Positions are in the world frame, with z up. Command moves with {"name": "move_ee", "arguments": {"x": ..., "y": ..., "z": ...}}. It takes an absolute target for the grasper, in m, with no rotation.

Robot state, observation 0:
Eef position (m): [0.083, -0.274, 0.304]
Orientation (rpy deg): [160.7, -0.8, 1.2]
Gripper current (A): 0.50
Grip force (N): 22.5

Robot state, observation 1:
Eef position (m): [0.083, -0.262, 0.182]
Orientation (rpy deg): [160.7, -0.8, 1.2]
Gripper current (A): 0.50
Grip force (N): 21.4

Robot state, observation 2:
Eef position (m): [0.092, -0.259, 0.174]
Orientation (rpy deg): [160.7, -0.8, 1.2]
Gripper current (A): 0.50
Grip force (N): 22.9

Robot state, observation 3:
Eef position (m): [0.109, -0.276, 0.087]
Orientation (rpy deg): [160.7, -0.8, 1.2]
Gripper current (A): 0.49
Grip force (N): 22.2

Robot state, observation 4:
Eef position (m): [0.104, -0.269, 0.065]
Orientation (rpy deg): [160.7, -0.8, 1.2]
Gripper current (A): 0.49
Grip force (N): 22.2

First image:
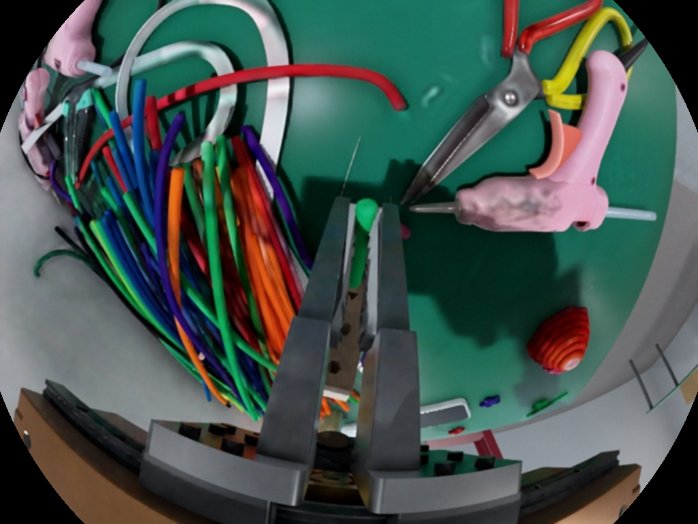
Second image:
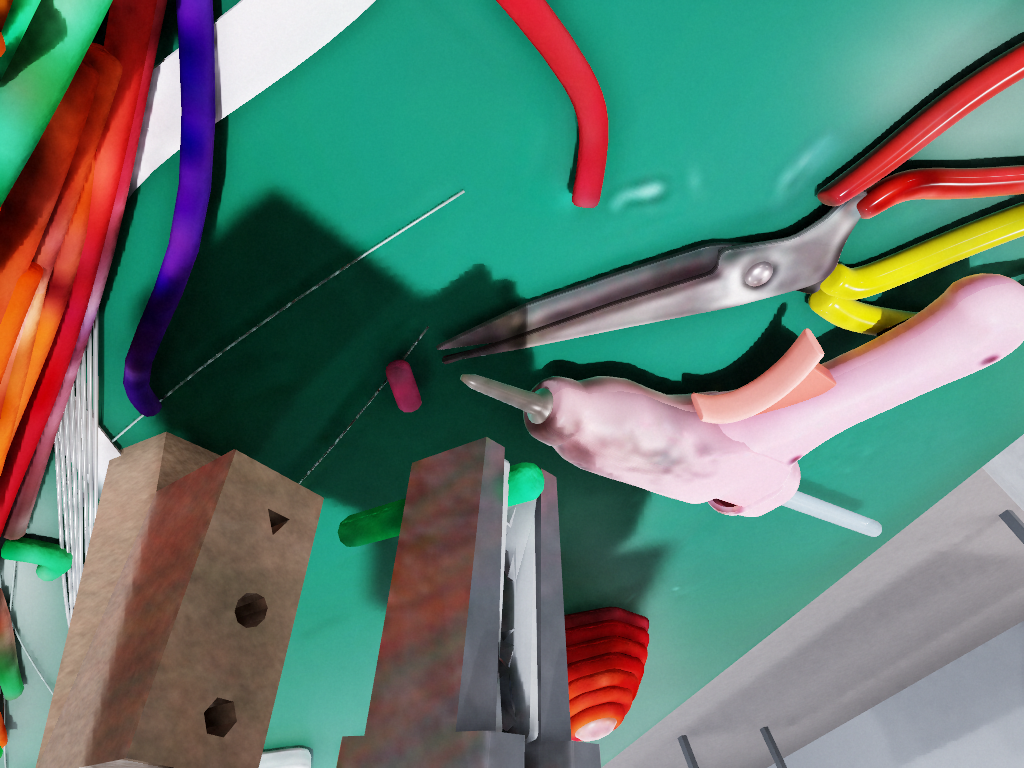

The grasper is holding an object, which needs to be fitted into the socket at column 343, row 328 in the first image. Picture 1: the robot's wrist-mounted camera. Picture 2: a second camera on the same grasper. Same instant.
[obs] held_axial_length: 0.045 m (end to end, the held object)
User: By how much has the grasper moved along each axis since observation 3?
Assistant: [-0.005, 0.007, -0.022]
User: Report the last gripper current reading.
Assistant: 0.49 A
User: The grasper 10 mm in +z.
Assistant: {"name": "move_ee", "arguments": {"x": 0.104, "y": -0.269, "z": 0.075}}
